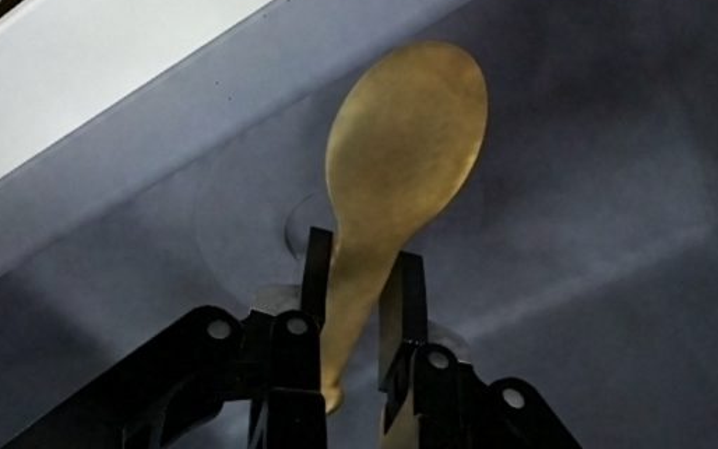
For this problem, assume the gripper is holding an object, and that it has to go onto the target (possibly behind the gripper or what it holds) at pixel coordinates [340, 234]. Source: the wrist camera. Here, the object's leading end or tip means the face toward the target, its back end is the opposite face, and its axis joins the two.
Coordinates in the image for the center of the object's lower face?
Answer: (346,269)
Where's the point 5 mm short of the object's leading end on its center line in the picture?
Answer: (349,281)
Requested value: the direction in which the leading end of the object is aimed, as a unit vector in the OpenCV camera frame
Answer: [-0.16, -0.70, 0.70]
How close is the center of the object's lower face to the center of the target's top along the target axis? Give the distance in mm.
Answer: 12.6 mm
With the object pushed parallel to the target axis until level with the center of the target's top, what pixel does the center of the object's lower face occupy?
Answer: (342,244)
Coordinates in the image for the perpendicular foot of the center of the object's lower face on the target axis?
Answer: (344,259)
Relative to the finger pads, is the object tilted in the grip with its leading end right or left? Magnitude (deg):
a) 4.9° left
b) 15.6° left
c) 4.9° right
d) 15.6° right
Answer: b
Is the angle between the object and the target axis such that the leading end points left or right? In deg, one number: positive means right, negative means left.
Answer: -5.8
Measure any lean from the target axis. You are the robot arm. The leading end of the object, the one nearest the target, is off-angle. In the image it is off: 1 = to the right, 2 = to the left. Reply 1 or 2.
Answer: 2
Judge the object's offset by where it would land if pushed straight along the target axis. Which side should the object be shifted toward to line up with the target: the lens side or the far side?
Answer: the lens side
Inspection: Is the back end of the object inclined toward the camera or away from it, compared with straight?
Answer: The back end is inclined 7.3° away from the camera.
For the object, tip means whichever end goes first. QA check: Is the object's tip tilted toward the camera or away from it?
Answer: The tip is tilted 7.3° toward the camera.
